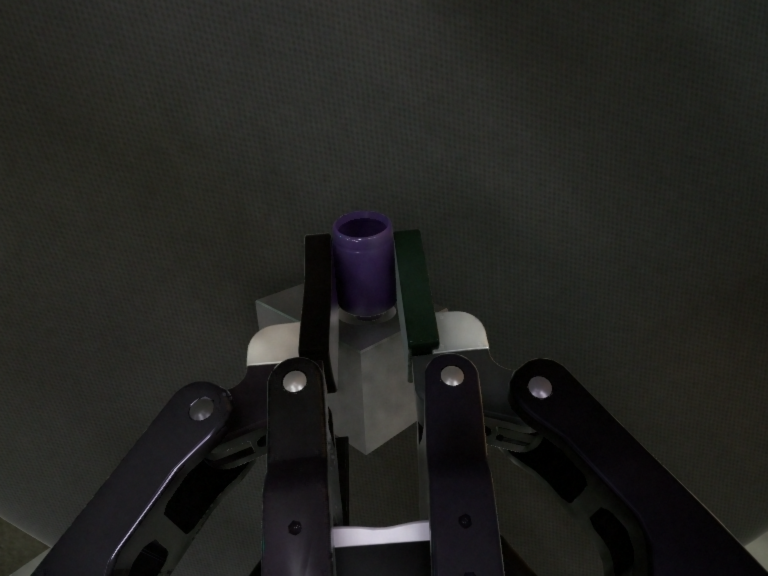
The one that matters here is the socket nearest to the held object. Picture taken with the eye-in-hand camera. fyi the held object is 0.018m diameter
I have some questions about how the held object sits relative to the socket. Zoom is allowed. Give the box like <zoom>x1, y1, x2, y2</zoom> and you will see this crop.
<zoom>250, 180, 460, 390</zoom>
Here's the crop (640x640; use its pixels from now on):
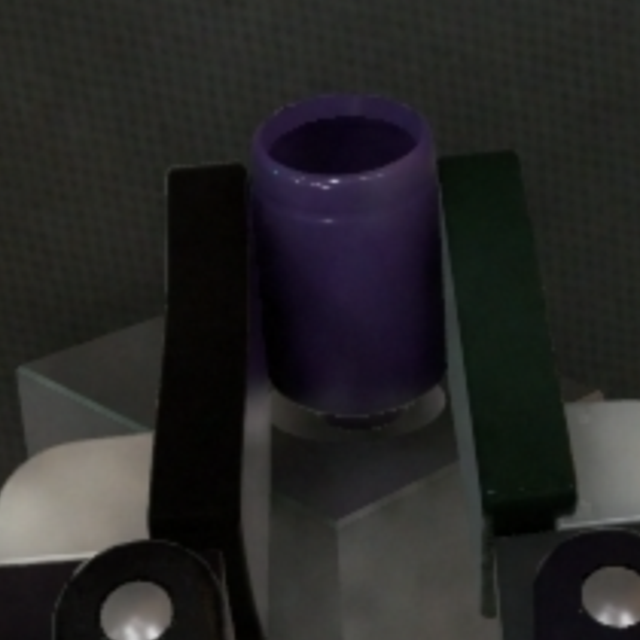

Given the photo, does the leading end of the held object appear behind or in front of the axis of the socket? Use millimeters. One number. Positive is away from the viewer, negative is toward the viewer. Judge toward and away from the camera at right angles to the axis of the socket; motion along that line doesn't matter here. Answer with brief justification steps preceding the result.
Leading end at [361, 401], socket at [354, 401]
Gap along the axis ≈ 3.5 mm
Pushed straight in, it lands at [362, 433]
Its miss has a component of 32.3 px toward the viewer
Scale that way ≈ 4.33 px/mm
Offset = 32.3 / 4.33 = 7.5 mm
Final answer: -7.5

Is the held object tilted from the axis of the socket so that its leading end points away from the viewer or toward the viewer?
Away

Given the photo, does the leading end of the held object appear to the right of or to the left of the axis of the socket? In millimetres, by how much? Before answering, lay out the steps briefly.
Leading end at [361, 401], socket at [354, 401]
Gap along the axis ≈ 3.5 mm
Pushed straight in, it lands at [362, 433]
Its miss has a component of 6.6 px to the right
Scale that way ≈ 10.0 px/mm
Offset = 6.6 / 10.0 = 0.7 mm
Final answer: Right, 0.7 mm
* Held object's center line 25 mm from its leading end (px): [344, 180]
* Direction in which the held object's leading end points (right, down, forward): [0.04, 0.80, 0.59]
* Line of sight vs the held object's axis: 51°
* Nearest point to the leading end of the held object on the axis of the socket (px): [353, 370]
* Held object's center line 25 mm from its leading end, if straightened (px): [349, 153]
